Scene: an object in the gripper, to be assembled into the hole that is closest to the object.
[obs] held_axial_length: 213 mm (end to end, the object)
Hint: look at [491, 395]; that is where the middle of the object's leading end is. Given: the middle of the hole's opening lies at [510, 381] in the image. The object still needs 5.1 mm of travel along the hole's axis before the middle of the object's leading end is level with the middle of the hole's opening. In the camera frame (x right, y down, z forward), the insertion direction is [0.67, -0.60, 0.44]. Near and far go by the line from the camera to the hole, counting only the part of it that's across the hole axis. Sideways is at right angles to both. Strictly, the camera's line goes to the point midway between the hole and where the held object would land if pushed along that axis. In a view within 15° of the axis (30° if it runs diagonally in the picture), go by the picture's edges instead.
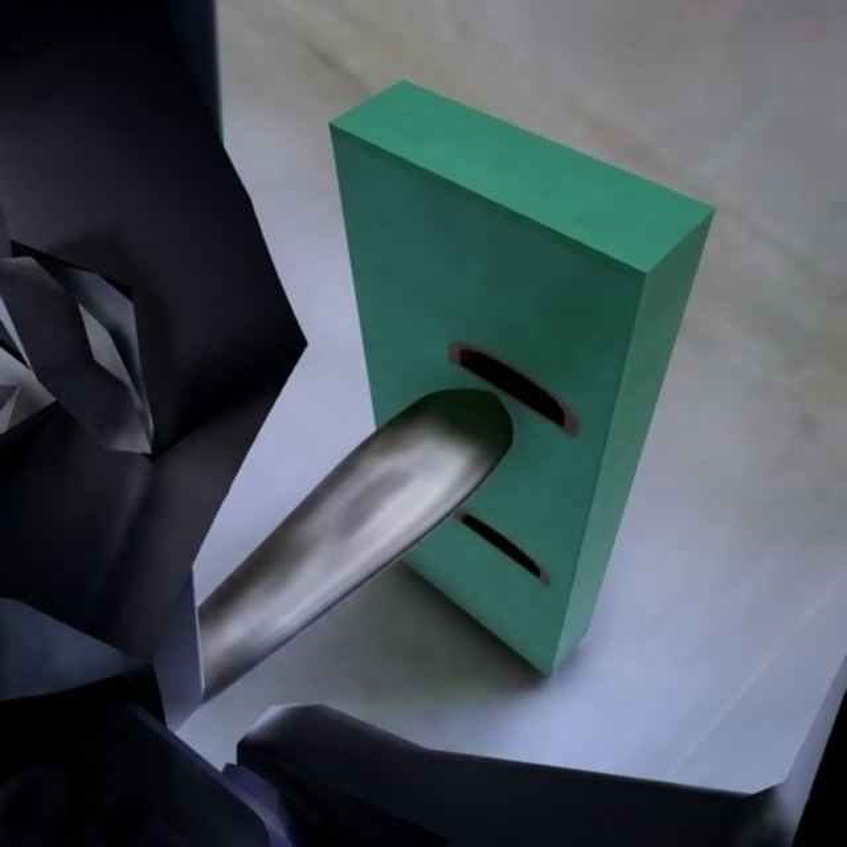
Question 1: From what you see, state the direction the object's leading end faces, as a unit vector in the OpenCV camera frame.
[0.61, -0.55, 0.57]
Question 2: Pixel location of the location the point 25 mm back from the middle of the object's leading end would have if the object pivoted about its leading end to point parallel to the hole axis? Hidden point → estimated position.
[399, 480]
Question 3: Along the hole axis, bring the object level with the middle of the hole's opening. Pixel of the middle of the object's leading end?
[508, 379]
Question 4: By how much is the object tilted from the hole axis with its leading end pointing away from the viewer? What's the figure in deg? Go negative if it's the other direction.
9
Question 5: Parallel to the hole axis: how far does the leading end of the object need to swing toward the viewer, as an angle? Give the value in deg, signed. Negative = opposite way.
9
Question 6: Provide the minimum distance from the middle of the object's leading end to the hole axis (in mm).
0.5
